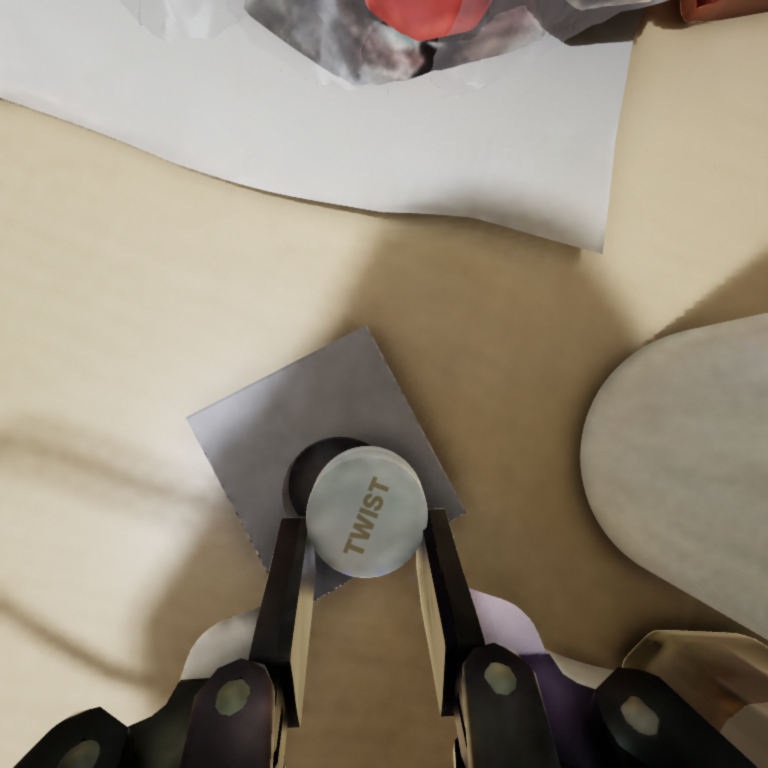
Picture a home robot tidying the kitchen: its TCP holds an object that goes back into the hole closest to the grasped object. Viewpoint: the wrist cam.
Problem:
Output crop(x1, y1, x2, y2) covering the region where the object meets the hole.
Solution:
crop(270, 380, 530, 640)
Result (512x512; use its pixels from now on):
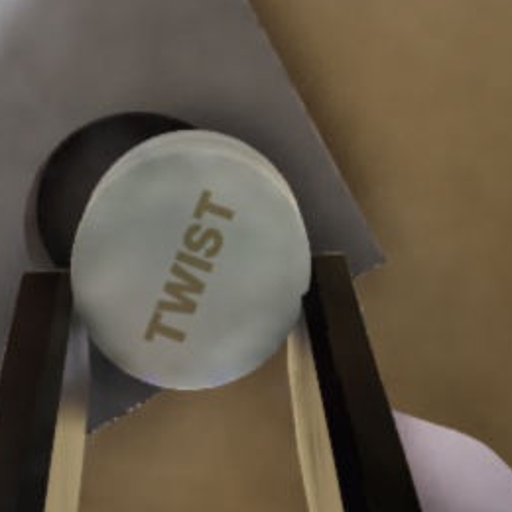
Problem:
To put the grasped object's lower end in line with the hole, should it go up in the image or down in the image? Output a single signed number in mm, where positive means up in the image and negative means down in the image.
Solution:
2.0
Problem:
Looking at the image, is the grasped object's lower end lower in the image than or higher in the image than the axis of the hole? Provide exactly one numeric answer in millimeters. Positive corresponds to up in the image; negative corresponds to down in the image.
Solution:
-2.0
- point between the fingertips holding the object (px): (189, 311)
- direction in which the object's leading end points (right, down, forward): [-0.03, 0.09, 1.00]
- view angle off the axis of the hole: 12°
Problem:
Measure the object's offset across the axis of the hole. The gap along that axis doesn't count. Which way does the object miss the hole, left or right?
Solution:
right
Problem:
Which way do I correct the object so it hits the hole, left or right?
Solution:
left
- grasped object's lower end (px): (192, 235)
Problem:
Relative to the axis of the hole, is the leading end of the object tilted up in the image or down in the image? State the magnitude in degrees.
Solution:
down, 1°
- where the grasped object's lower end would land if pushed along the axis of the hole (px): (191, 232)
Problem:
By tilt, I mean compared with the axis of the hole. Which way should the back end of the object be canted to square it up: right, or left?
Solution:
It should be canted right.
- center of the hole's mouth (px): (135, 220)
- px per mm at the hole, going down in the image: 6.7
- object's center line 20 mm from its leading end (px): (189, 268)
